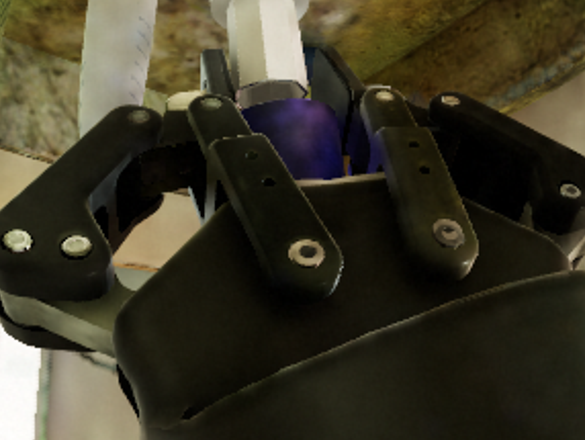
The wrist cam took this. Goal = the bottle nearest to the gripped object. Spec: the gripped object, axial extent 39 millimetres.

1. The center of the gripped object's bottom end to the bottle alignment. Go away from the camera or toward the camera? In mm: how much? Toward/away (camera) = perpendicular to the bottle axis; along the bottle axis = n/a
toward, 6.5 mm
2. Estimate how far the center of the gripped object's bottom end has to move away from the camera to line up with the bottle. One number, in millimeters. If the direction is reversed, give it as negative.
-6.5
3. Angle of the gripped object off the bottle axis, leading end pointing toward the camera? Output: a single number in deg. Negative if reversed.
-0.4
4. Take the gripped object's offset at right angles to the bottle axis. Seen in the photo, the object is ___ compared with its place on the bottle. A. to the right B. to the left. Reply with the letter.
A
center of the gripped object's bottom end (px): (280, 125)
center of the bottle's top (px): (270, 97)
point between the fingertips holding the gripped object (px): (267, 71)
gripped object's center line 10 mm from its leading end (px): (283, 154)
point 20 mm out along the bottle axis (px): (276, 157)
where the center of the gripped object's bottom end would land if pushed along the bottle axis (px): (278, 106)
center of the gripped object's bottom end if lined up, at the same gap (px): (272, 116)
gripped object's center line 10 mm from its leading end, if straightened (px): (283, 154)
